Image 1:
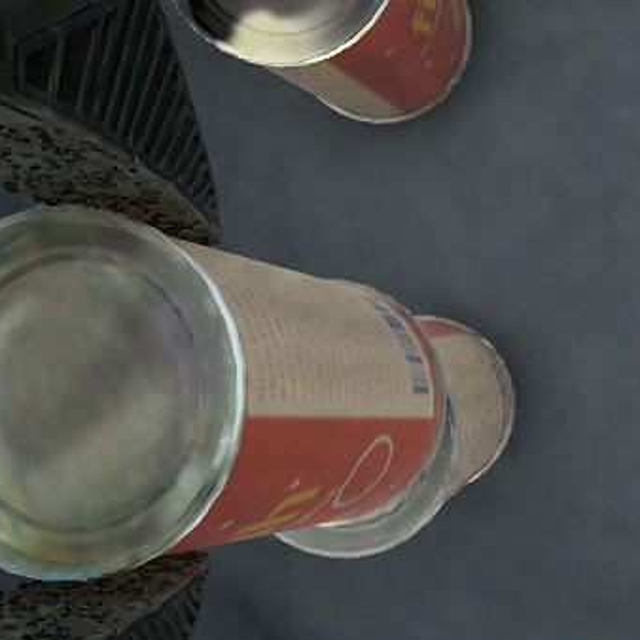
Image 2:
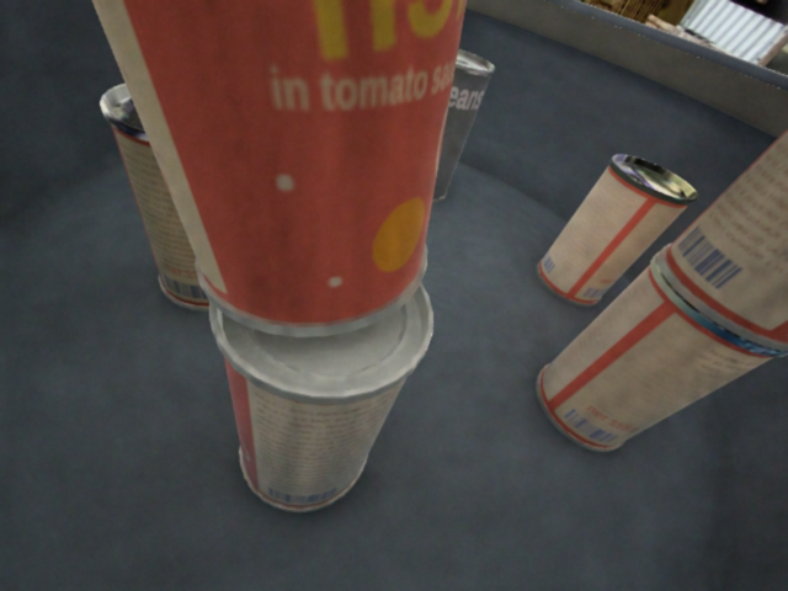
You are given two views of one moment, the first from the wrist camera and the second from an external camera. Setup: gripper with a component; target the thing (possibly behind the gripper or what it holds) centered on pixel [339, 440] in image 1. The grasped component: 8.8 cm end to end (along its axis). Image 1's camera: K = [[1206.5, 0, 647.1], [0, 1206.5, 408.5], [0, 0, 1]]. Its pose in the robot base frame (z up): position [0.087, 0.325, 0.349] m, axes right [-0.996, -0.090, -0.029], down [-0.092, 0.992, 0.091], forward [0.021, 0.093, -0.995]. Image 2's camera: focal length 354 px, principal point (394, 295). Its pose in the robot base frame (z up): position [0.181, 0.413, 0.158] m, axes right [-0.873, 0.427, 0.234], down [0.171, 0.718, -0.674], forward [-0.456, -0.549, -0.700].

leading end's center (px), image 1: (329, 402)
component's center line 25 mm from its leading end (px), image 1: (274, 400)
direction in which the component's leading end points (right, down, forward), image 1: [0.15, 0.01, 0.99]
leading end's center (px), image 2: (318, 252)
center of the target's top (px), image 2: (330, 296)
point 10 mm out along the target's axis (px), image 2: (335, 265)
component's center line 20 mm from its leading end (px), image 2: (310, 170)
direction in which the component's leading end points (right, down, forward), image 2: [-0.08, 0.71, 0.70]
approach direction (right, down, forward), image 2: [-0.23, 0.67, 0.70]
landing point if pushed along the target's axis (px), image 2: (315, 272)
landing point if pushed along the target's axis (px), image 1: (338, 400)

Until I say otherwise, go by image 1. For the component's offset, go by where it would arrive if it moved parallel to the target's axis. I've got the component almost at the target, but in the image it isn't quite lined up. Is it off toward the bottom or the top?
top

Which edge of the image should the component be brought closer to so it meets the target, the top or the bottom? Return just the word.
bottom

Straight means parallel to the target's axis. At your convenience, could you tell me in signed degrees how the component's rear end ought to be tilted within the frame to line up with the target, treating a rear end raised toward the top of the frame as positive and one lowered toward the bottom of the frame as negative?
-8°

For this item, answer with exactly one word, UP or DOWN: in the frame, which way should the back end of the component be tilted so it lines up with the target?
DOWN

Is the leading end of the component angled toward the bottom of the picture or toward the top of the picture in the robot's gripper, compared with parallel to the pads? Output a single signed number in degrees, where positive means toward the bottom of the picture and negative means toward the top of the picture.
0

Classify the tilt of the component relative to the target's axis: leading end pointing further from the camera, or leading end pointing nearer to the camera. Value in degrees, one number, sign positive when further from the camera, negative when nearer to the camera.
-5

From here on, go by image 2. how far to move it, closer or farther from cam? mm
closer, 7.6 mm

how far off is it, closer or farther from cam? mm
farther, 7.6 mm
